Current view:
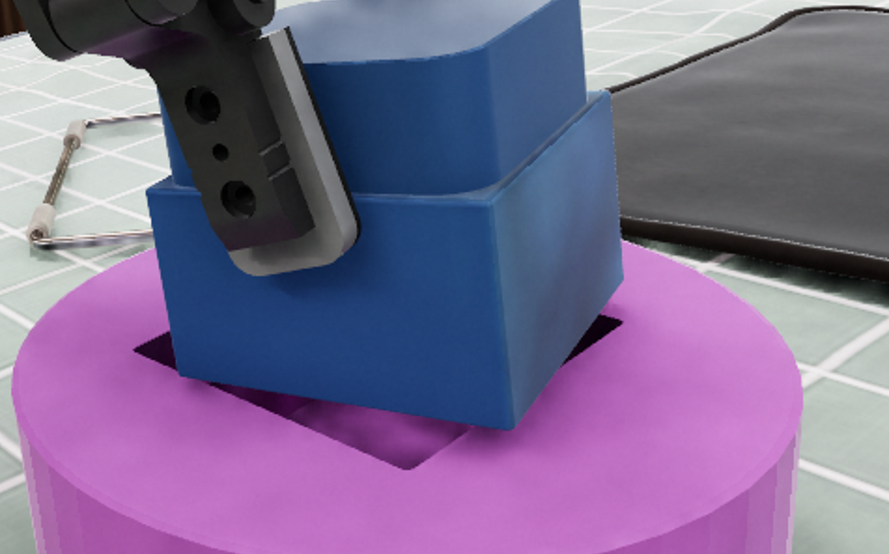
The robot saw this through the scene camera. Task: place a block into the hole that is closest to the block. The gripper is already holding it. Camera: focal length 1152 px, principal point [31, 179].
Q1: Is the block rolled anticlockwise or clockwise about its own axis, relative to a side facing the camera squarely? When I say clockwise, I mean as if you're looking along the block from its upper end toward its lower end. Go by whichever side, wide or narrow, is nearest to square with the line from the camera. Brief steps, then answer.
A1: Across its lower end, its midline runs from [257, 311] to [575, 347]
Square to the camera, that would run from [237, 340] to [580, 313]
So it's rolled about 26° clockwise
Final answer: clockwise
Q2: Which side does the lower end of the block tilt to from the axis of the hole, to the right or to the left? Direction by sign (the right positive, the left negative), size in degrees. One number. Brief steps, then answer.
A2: Lower end at [401, 327]
50 mm back along its center line: [370, 76]
If it were straight, that would be at [391, 76]
The difference has a component of 21.2 px to the left
At about 5.79 px/mm, that's 21.2 / 5.79 = 3.7 mm
Its upper end leans asin(3.7 / 50) = 4° that way, so its lower end points to the right
Final answer: 4
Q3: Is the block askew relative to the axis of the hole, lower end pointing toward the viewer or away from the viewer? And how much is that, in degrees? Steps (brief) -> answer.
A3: If it were straight, the block would be seen about 63° from end-on
It's seen about 66° from end-on
Its upper end leans 66 - 63 = 3° away from the viewer, so its lower end points toward the viewer
Final answer: 3° toward
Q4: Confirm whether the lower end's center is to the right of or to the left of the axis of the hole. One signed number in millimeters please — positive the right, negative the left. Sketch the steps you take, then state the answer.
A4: Lower end at [401, 327], hole at [369, 336]
Gap along the axis ≈ 3.3 mm
Pushed straight in, it lands at [402, 342]
Its miss has a component of 33.1 px to the right
Scale that way ≈ 5.34 px/mm
Offset = 33.1 / 5.34 = 6.2 mm
Final answer: 6.2
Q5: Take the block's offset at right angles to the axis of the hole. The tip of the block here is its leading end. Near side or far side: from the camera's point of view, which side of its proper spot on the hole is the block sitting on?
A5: Near side
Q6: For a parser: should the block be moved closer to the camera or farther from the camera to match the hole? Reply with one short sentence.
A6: It should be moved farther from the camera.
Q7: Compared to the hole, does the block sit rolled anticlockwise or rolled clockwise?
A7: anticlockwise
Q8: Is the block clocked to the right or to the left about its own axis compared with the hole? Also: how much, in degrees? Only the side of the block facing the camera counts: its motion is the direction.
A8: 13° right
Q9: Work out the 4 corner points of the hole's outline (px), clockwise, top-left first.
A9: [129, 350], [342, 244], [626, 321], [408, 472]
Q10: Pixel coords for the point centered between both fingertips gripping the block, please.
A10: [387, 184]
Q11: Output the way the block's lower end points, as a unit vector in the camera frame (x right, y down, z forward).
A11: [0.20, 0.95, 0.25]
